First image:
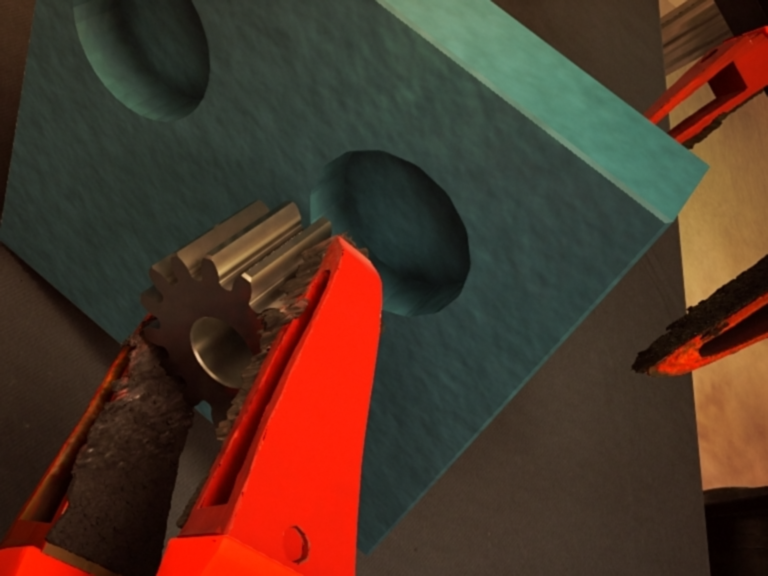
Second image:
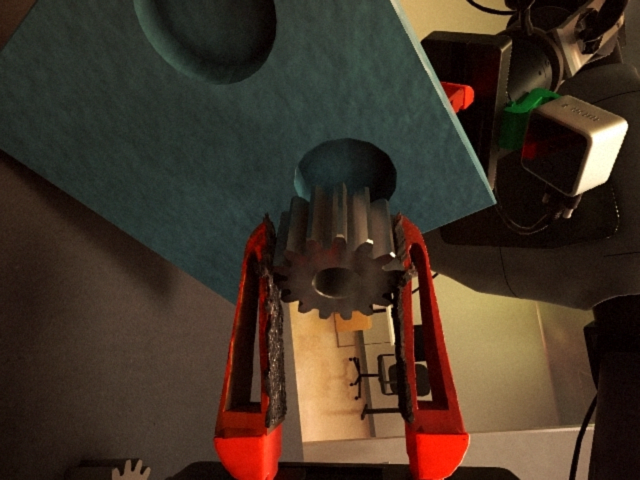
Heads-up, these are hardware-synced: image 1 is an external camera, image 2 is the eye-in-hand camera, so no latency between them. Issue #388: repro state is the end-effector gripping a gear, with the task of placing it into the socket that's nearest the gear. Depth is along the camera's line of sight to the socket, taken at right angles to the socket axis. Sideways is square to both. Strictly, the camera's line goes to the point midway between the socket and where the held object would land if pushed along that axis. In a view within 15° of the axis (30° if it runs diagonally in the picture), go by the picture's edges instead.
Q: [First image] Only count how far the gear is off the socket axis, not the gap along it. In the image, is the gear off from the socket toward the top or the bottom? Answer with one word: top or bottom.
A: top
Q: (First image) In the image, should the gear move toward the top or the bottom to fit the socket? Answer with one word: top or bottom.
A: bottom
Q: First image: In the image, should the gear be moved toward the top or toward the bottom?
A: Bottom
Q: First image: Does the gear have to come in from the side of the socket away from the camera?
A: Yes
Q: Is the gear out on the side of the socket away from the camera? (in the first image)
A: Yes
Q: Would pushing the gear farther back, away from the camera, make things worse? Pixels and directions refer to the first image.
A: Yes
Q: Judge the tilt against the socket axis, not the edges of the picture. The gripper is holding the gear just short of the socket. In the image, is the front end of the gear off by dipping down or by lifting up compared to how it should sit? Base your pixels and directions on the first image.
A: down
